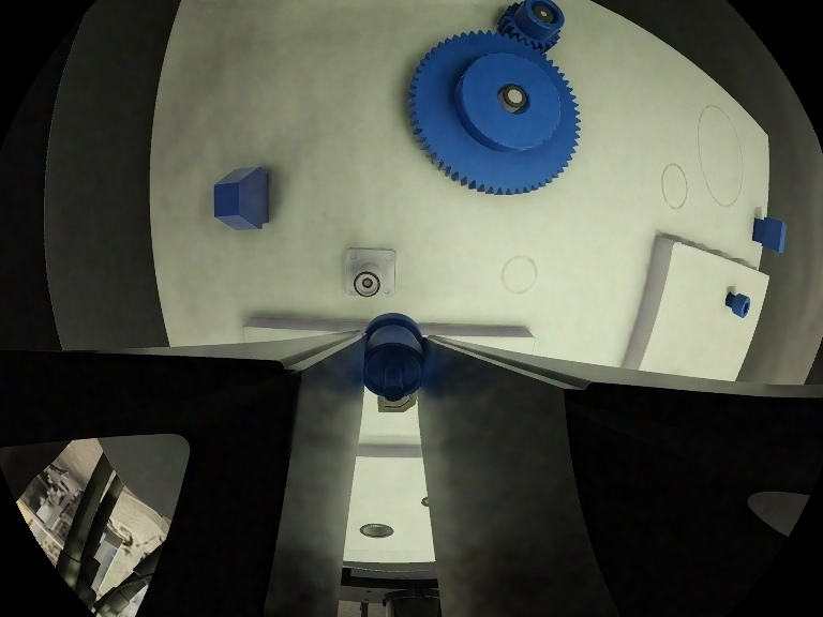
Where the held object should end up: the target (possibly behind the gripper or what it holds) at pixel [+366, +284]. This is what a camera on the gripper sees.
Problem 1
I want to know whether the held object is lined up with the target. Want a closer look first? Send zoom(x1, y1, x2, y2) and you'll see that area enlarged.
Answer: zoom(300, 230, 490, 420)
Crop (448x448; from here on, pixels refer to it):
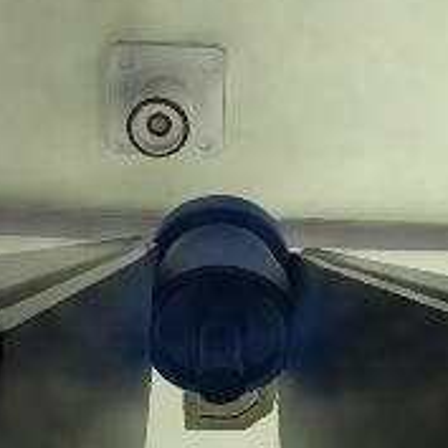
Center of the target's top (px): (157, 129)
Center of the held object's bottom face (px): (218, 258)
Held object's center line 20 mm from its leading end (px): (221, 369)
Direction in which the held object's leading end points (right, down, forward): [-0.06, -0.35, 0.94]
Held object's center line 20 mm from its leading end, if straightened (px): (219, 368)
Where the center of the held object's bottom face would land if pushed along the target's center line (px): (218, 179)
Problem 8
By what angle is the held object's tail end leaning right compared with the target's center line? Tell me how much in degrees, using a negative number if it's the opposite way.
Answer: 0.3
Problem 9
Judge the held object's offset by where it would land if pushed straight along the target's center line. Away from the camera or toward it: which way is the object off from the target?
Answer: away
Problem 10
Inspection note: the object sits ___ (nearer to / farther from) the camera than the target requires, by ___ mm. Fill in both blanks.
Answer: Farther from, 6.0 mm
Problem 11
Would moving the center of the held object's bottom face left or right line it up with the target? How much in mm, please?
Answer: Left, 9.0 mm
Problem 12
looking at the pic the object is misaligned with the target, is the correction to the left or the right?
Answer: to the left
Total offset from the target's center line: 10.8 mm
